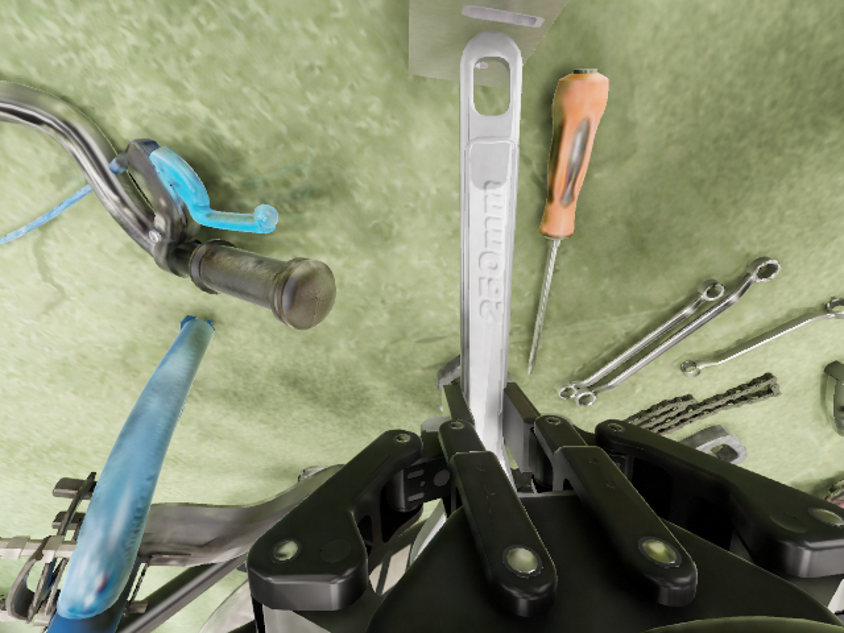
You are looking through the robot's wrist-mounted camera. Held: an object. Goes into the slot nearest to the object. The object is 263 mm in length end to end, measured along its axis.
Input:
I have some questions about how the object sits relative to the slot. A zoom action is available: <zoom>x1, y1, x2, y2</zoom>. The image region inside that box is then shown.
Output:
<zoom>330, 0, 600, 270</zoom>
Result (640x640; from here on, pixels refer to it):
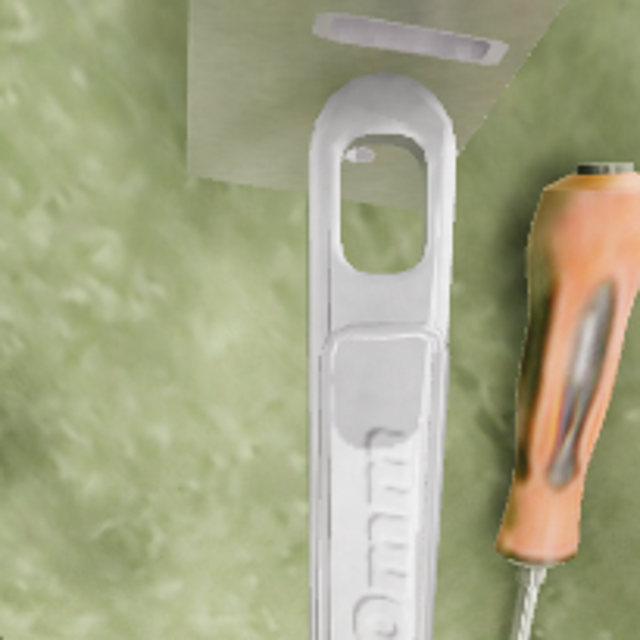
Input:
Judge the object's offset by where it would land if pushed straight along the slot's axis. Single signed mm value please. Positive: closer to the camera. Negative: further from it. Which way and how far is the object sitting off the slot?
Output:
-3
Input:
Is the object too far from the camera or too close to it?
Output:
Too far from the camera, by 3 mm.
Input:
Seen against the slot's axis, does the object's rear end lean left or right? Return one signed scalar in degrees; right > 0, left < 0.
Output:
7
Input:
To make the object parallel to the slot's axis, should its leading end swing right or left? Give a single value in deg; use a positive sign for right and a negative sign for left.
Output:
7
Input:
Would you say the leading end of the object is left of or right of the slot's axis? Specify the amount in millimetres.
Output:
left, 3 mm
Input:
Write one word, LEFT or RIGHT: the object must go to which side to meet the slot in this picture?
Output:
RIGHT
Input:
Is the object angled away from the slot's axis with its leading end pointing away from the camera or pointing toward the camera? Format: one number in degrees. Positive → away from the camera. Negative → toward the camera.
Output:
3
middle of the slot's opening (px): (409, 39)
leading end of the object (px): (382, 78)
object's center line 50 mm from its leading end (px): (374, 397)
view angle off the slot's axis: 63°
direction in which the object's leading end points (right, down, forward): [0.00, -0.99, -0.14]
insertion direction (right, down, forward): [0.12, -0.97, -0.21]
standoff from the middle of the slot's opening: 4 mm
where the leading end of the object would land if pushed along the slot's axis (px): (386, 48)
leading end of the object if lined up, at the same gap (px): (405, 69)
